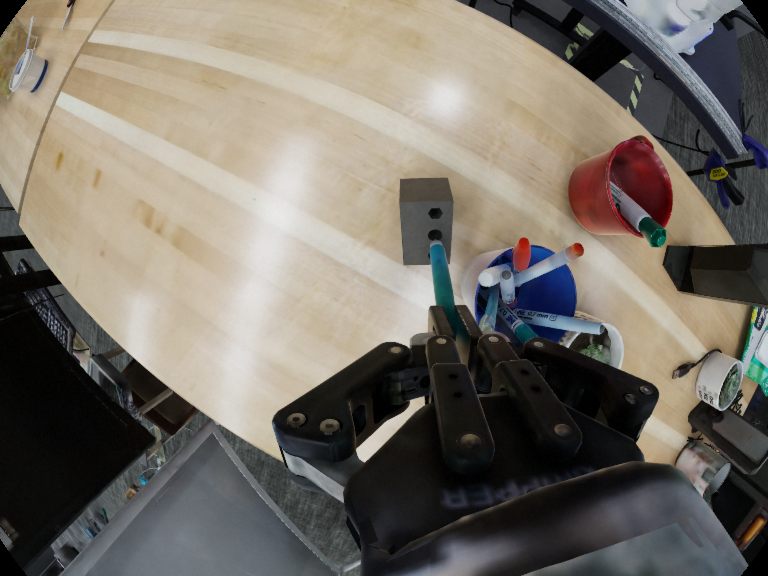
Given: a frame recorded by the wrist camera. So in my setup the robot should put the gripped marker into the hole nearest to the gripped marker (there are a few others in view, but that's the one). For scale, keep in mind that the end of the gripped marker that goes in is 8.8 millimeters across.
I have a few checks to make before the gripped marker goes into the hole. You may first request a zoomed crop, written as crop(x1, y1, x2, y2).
crop(380, 200, 480, 300)
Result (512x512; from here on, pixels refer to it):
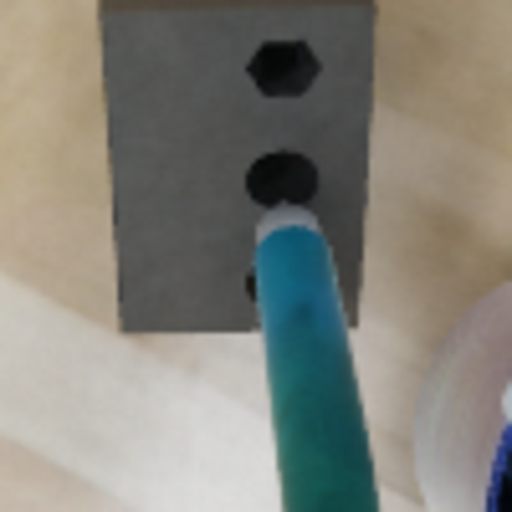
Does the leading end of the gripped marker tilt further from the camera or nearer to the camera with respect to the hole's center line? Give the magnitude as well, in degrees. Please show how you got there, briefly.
Leading end at (283, 203)
50 mm back along its center line: (318, 418)
If it were straight, that would be at (309, 457)
The difference has a component of 35.4 px nearer to the camera
At about 5.92 px/mm, that's 35.4 / 5.92 = 6.0 mm
Its rear end leans asin(6.0 / 50) = 7° that way, so its leading end points further from the camera
Answer: Further, 7 degrees
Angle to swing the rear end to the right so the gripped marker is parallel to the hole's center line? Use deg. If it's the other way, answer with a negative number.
-2
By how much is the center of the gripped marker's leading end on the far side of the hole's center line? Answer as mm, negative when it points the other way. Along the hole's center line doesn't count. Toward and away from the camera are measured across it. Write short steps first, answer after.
Leading end at (283, 203), hole at (282, 181)
Gap along the axis ≈ 1.0 mm
Pushed straight in, it lands at (283, 199)
Its miss has a component of 18.2 px further from the camera
Scale that way ≈ 5.63 px/mm
Offset = 18.2 / 5.63 = 3.2 mm
Answer: 3.2
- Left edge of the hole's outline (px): (245, 185)
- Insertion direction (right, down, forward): [0.06, -0.72, 0.69]
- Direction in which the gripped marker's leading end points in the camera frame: [0.05, -0.63, 0.78]
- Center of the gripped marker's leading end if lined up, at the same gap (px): (283, 185)
